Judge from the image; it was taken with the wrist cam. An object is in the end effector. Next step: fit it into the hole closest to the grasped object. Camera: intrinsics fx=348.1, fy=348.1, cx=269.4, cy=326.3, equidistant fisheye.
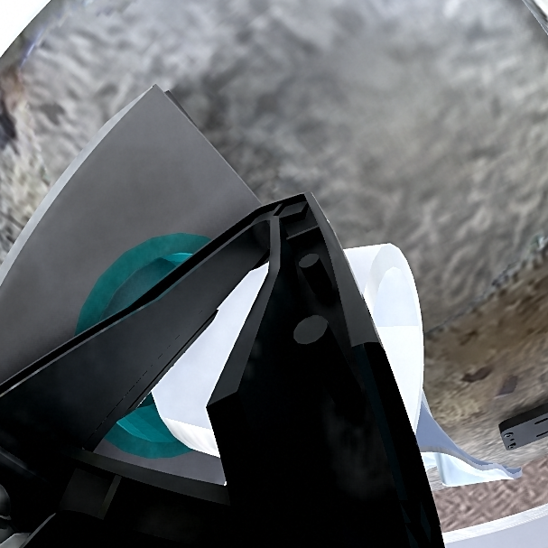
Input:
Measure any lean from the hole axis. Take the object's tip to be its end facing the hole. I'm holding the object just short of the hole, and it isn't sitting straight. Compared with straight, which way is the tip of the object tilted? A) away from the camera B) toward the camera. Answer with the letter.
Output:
B
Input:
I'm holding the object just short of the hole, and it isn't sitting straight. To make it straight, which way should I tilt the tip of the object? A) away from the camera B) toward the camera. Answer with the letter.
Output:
A
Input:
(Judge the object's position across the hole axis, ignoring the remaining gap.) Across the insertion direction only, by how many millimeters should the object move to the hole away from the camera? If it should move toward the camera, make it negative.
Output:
-8 mm
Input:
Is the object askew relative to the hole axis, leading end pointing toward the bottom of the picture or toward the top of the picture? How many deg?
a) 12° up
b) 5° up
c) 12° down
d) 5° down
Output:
c
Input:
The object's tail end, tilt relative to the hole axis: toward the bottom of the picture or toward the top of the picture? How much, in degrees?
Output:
Up, 12°
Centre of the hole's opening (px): (184, 352)
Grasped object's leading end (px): (224, 362)
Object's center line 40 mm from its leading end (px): (390, 369)
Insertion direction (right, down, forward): [-0.74, -0.17, 0.65]
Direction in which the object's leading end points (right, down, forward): [-0.81, 0.03, 0.59]
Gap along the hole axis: 5 mm
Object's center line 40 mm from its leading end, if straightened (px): (378, 415)
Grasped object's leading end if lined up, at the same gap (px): (198, 357)
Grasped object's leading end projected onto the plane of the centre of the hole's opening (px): (211, 357)
